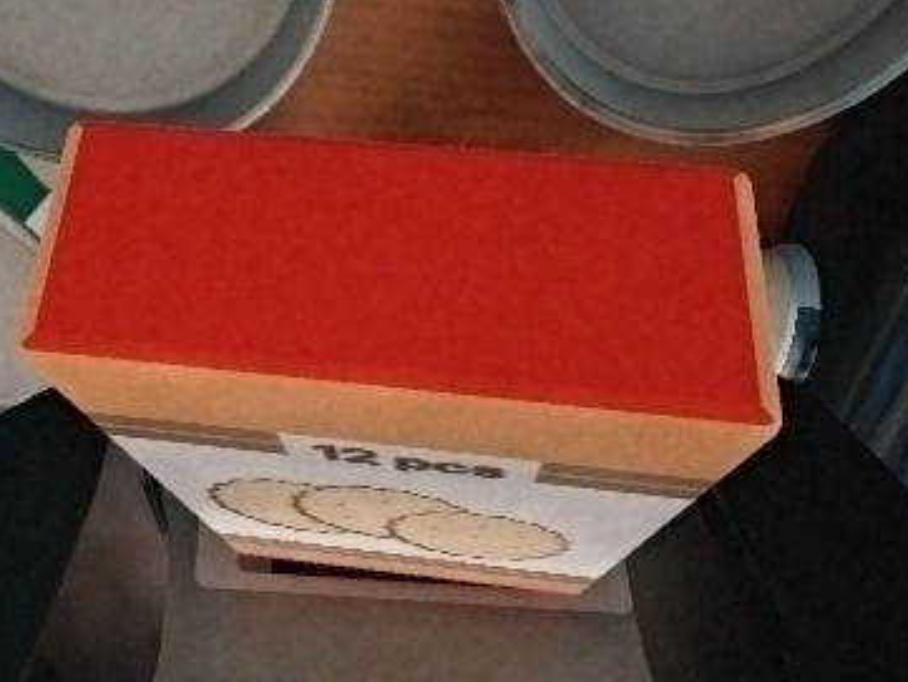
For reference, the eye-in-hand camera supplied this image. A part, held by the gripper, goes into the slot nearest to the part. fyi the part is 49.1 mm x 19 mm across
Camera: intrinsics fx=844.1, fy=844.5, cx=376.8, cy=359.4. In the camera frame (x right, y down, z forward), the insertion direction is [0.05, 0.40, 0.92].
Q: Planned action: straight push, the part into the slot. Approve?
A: Not yet. Roll the part 3.6° anticlockwise, as seen from its rear end. Then guide it straight in.
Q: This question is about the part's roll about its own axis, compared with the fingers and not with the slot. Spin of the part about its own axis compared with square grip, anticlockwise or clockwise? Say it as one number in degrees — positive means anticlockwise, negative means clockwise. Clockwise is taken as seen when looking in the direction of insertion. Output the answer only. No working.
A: -9.4
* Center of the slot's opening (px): [409, 511]
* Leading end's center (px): [408, 507]
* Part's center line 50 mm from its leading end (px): [398, 375]
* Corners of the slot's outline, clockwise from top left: [246, 437], [583, 453], [587, 592], [229, 571]
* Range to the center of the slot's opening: 12.2 cm
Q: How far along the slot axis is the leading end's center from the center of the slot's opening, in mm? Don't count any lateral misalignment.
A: Can't tell exactly when looking along the axis: probably 0 to 3 mm. A look from the side would settle it.
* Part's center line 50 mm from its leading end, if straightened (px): [396, 371]
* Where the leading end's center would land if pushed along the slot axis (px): [408, 508]
